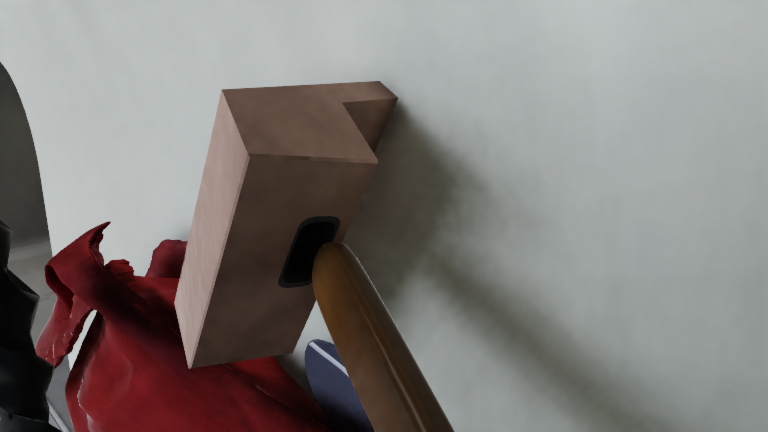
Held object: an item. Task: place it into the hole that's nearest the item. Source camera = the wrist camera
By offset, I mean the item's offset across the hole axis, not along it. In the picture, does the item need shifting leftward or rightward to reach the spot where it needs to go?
It needs shifting leftward.
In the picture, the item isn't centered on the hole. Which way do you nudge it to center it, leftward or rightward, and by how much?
Leftward, 3.3 mm
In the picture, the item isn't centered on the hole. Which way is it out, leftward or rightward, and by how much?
Rightward, 3.3 mm
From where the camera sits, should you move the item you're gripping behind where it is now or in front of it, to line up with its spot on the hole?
In front
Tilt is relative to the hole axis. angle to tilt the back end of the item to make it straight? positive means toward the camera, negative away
-4°
